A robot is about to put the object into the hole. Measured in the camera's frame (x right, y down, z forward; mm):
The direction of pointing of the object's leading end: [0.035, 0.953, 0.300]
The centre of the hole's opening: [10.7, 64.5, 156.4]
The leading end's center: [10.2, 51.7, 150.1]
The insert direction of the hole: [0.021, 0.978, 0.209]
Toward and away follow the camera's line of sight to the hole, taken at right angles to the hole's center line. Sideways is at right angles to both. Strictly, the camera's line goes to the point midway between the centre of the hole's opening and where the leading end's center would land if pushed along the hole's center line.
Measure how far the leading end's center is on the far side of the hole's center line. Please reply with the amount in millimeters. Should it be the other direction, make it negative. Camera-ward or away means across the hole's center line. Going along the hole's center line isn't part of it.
-4

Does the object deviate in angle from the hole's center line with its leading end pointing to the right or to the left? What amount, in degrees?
0°

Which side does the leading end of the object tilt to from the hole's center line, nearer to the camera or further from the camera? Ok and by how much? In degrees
further, 5°
